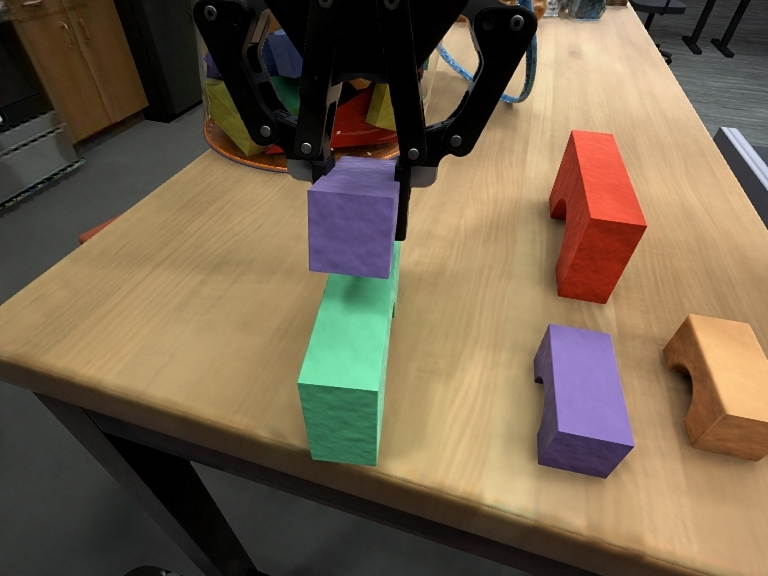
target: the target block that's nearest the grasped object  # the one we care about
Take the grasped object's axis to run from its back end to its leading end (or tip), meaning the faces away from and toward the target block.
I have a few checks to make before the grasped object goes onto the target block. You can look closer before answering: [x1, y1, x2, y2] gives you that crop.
[160, 130, 570, 540]
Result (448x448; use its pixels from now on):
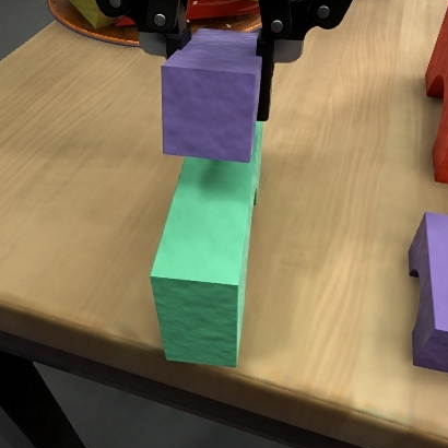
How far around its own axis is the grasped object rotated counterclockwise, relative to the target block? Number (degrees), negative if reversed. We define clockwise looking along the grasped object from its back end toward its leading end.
-0.9
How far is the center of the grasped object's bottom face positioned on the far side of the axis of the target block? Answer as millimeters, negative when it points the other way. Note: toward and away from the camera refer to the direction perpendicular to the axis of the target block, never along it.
0.1
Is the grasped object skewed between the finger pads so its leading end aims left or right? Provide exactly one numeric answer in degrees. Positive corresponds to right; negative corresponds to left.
-1.6
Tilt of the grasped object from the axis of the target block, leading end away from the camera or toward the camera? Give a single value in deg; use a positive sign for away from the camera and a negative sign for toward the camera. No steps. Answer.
-15.0
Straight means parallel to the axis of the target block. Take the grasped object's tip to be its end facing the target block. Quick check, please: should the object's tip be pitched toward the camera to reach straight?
No
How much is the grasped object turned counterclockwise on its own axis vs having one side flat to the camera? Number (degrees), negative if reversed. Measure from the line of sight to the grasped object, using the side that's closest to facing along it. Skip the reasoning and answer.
-8.0
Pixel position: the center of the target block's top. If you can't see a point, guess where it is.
[220, 158]
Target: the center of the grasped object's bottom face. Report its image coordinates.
[219, 125]
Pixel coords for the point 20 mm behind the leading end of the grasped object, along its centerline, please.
[221, 85]
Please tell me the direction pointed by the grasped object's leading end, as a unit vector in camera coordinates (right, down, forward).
[-0.06, 0.88, 0.47]
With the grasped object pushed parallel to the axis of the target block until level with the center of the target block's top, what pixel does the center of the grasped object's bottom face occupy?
[220, 158]
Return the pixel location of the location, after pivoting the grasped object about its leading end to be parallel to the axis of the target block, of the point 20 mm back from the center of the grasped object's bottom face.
[219, 90]
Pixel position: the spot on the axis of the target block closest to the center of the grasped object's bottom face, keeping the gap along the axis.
[219, 125]
